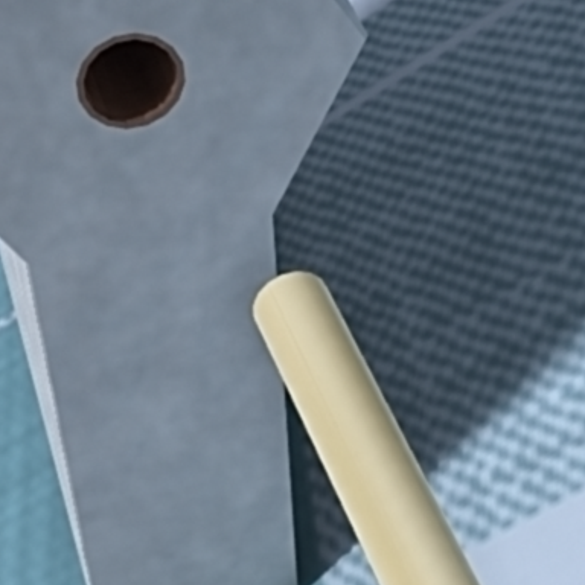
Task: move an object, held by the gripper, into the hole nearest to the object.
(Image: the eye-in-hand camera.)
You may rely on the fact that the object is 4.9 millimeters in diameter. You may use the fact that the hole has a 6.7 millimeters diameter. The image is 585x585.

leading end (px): x=288, y=297
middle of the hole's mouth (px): x=131, y=81
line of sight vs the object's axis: 44°
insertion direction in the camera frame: [-0.32, -0.60, 0.74]
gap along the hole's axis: 25 mm
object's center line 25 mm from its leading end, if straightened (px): x=401, y=563
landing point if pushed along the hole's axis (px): x=202, y=94
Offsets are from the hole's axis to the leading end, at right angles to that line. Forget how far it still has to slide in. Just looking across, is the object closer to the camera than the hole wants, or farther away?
farther away
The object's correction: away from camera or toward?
Toward the camera.
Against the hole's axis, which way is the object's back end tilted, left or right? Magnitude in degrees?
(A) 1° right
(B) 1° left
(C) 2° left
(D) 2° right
D
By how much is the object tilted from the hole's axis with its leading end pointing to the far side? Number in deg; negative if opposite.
-4
